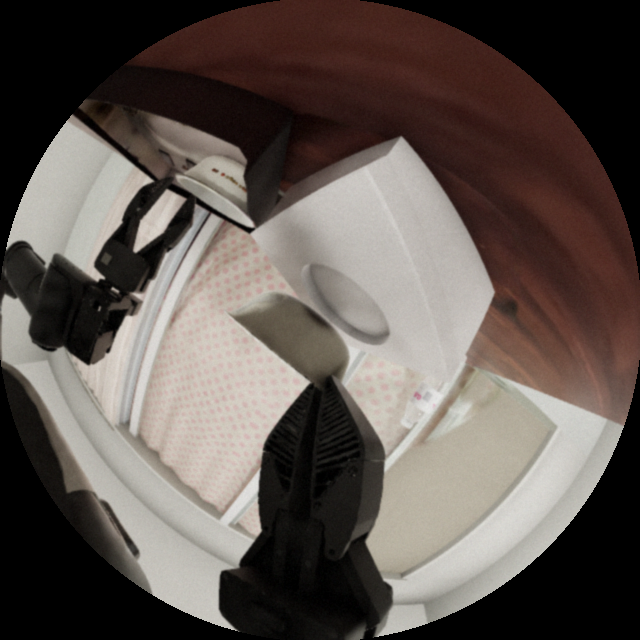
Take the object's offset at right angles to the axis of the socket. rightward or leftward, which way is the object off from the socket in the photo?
leftward

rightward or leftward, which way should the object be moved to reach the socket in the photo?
rightward

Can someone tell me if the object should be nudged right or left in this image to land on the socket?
It should be nudged right.

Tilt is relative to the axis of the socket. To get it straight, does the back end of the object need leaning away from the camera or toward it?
Toward the camera

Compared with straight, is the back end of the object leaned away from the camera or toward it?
Away from the camera

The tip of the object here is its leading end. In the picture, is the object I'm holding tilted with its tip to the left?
Yes

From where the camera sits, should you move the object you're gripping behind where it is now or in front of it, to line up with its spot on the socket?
In front
